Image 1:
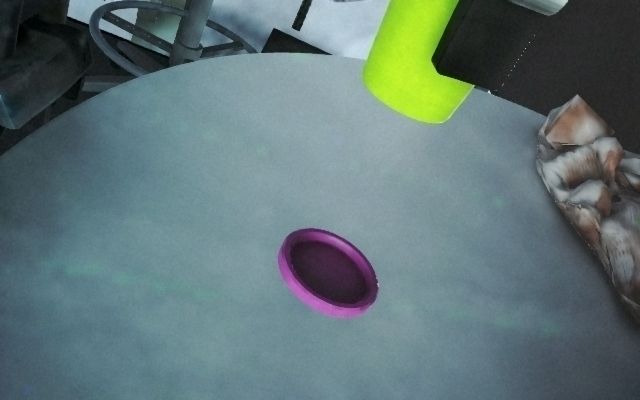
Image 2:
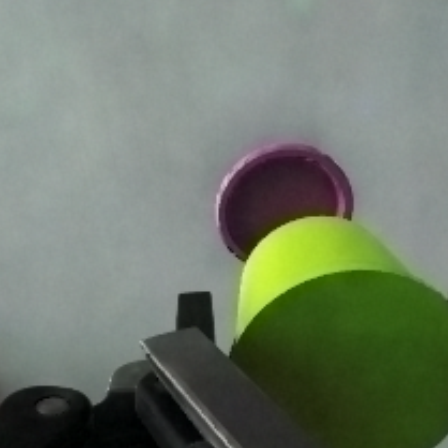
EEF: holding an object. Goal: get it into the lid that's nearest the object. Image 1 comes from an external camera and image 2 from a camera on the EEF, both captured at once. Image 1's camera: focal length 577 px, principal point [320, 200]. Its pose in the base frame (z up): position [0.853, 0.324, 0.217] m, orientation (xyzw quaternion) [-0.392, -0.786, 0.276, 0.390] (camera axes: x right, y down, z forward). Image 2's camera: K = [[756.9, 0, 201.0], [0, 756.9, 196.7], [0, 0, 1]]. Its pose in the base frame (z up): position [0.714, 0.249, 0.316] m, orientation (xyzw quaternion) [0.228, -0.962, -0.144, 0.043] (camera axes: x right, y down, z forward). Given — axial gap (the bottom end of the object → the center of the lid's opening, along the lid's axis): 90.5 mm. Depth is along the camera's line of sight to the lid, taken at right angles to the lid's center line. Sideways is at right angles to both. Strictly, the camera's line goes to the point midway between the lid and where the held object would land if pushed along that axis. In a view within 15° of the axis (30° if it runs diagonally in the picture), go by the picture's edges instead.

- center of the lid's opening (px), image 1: [331, 265]
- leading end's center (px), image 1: [405, 95]
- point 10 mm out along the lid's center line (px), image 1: [340, 250]
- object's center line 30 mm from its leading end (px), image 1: [445, 18]
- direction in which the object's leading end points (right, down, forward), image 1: [-0.38, 0.76, 0.53]
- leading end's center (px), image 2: [316, 282]
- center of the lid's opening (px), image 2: [284, 210]
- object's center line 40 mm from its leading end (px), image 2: [353, 360]
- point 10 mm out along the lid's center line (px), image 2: [287, 219]
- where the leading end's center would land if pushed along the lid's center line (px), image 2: [276, 181]
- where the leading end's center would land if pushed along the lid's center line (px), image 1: [309, 264]
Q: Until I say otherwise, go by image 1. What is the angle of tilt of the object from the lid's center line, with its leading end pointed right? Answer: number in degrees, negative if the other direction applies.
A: 1
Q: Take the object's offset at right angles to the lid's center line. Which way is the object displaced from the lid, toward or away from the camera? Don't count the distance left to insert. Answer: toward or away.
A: toward
